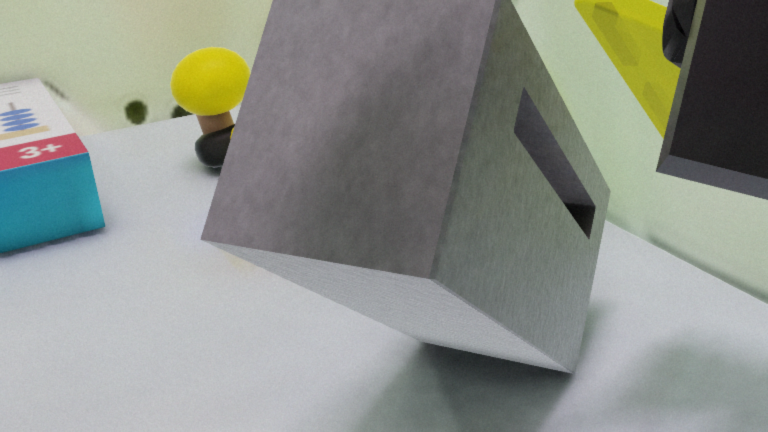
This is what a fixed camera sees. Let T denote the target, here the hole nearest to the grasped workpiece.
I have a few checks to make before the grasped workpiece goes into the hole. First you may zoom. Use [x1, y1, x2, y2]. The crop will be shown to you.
[338, 0, 768, 430]
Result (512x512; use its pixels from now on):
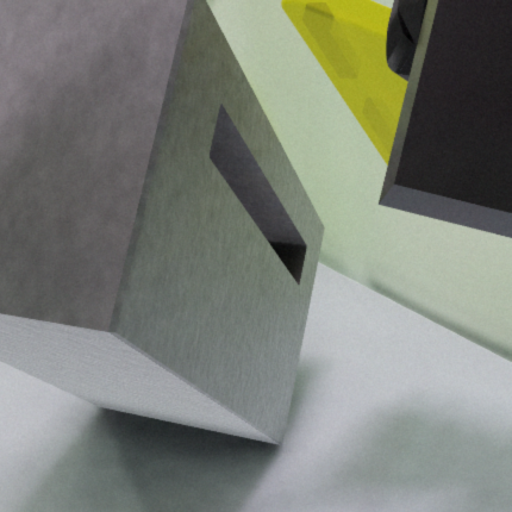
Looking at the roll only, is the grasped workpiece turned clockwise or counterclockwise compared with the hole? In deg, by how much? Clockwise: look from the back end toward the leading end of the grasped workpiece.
clockwise, 0.6°
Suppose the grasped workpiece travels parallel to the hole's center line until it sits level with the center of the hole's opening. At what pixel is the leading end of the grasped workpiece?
[279, 88]
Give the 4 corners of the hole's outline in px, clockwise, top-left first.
[220, 102], [307, 246], [299, 286], [208, 156]
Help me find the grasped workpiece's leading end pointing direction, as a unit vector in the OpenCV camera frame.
[-0.80, -0.12, 0.59]
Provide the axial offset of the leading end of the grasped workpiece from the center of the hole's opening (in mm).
13 mm
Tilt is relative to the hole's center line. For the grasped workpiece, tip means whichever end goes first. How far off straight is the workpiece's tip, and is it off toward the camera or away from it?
9.1°, away from the camera
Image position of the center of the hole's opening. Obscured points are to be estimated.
[266, 209]
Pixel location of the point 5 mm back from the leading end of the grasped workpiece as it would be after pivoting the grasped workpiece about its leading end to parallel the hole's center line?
[376, 92]
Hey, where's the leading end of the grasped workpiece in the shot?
[348, 91]
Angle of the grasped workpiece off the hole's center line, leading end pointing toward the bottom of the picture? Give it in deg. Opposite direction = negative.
0.6
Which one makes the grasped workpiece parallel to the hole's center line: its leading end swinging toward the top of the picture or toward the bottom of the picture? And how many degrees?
up, 0.6°
